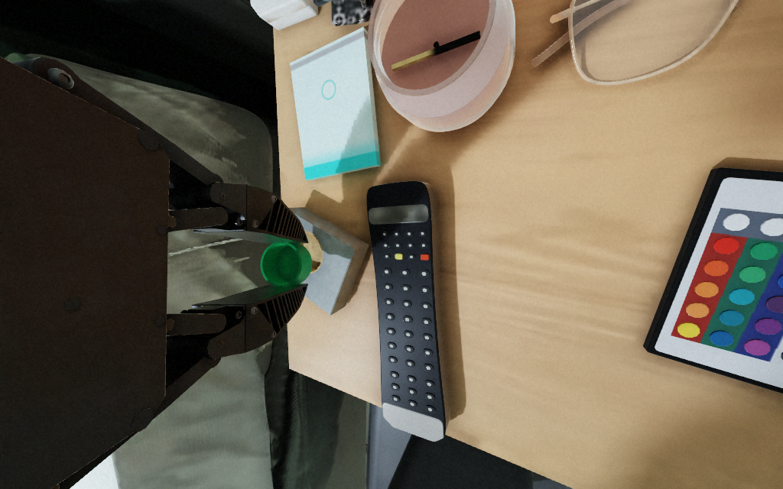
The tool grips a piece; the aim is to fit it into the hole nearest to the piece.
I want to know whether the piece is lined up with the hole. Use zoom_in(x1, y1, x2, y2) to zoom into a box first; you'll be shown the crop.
zoom_in(260, 200, 360, 300)
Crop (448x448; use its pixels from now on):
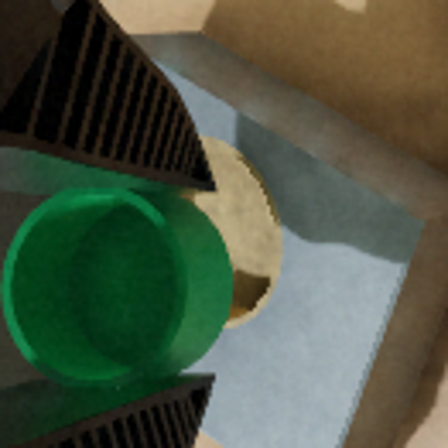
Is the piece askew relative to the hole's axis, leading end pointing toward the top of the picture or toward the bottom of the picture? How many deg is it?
8° down
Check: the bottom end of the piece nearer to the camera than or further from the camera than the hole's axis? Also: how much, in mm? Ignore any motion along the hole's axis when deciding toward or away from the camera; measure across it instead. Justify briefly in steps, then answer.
Leading end at (150,284), hole at (204,233)
Gap along the axis ≈ 20.6 mm
Pushed straight in, it lands at (240,258)
Its miss has a component of 27.5 px nearer to the camera
Scale that way ≈ 4.22 px/mm
Offset = 27.5 / 4.22 = 6.5 mm
=> 6.5 mm nearer
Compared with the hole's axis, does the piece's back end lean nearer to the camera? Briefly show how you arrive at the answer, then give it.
If it were straight, the piece would be seen about 48° from end-on
It's seen about 32° from end-on
Its back end leans 48 - 32 = 16° nearer to the camera, so its leading end points further from the camera
=> yes
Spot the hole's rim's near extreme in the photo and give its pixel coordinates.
(272,214)
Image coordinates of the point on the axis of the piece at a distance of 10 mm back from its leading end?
(113,286)
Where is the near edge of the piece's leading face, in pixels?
(236,265)
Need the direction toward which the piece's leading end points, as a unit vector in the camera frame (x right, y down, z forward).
[0.19, 0.04, 0.98]
